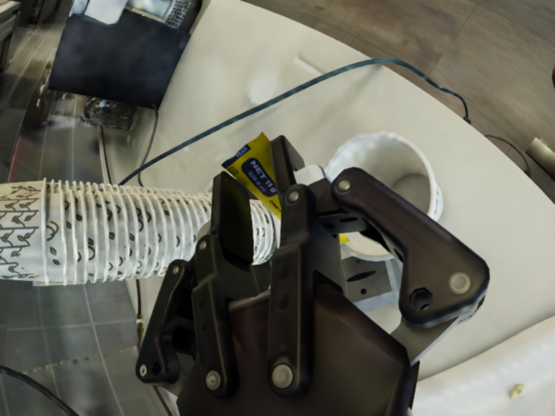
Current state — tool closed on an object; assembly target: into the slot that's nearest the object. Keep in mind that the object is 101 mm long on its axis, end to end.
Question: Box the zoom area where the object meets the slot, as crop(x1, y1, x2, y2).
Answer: crop(240, 100, 460, 320)
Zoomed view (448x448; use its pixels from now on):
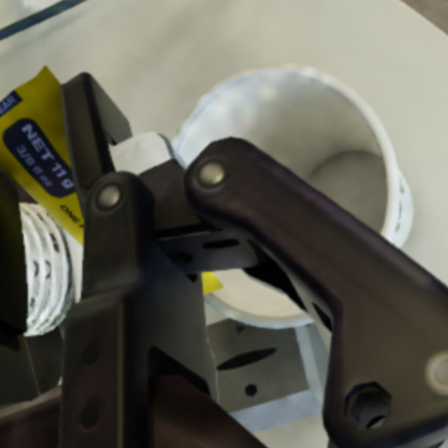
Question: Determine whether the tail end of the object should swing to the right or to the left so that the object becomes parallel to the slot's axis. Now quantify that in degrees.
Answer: 1 deg right
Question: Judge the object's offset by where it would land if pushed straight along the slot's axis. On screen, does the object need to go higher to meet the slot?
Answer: Yes
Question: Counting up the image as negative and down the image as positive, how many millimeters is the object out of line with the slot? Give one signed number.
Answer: +3 mm
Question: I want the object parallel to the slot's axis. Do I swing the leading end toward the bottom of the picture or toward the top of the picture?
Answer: up
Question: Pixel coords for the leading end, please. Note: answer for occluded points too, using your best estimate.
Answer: (185, 301)
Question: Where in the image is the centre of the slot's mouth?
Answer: (245, 359)
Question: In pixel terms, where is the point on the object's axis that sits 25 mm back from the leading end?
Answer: (151, 263)
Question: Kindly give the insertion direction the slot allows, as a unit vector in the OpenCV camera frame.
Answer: [0.55, 0.52, 0.65]
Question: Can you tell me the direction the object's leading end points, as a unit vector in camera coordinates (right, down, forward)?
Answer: [0.56, 0.58, 0.60]
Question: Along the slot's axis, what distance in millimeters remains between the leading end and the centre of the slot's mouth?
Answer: 68 mm
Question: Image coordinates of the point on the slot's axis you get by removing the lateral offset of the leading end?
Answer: (182, 293)
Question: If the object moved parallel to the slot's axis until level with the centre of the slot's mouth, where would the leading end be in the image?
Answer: (248, 365)
